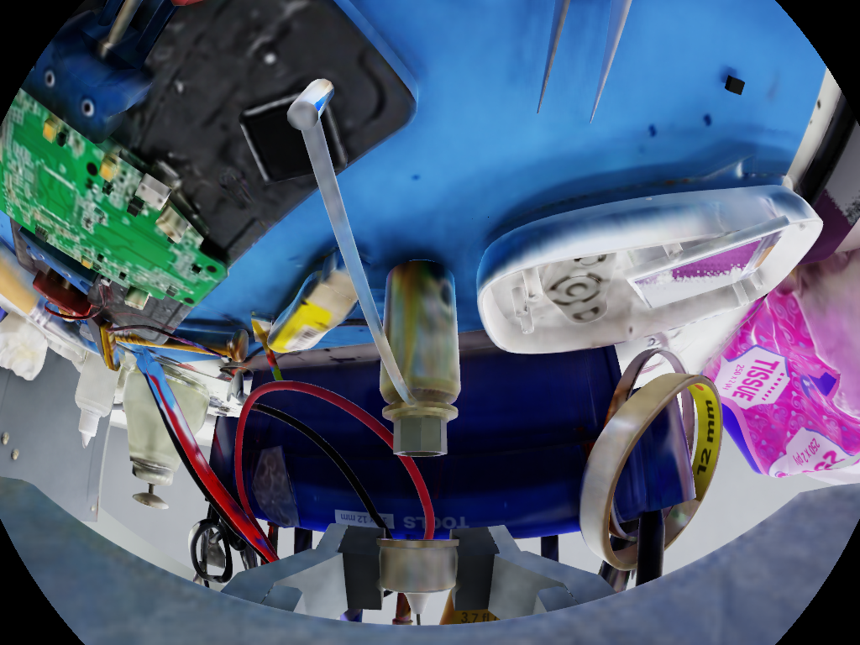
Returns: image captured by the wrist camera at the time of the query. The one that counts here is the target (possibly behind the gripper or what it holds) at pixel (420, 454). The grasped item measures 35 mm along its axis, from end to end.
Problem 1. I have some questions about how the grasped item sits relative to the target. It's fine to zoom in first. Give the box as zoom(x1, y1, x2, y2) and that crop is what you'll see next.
zoom(290, 345, 590, 645)
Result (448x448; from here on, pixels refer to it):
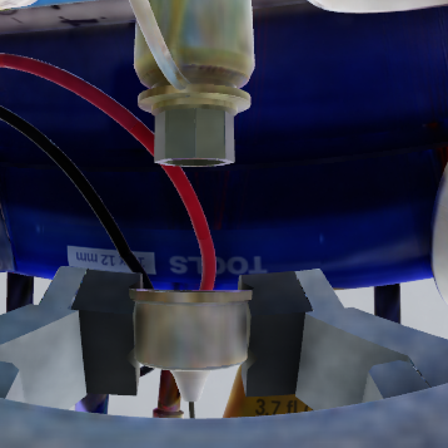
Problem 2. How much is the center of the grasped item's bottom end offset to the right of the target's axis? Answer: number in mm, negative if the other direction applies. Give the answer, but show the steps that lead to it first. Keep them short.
Leading end at [190, 291], target at [194, 162]
Gap along the axis ≈ 22.3 mm
Pushed straight on, it lands at [189, 161]
Its miss has a component of 4.7 px to the left
Scale that way ≈ 5.9 px/mm
Offset = 4.7 / 5.9 = 0.8 mm
Answer: -0.8
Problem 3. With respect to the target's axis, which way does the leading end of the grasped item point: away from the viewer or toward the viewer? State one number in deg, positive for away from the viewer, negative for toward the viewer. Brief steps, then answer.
If it were straight, the grasped item would be seen about 99° from end-on
It's seen about 91° from end-on
Its back end leans 99 - 91 = 8° toward the viewer, so its leading end points away from the viewer
Answer: 8
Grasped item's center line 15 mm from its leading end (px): [190, 376]
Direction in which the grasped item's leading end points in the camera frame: [-0.01, -0.80, 0.60]
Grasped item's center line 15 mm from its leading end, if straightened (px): [191, 374]
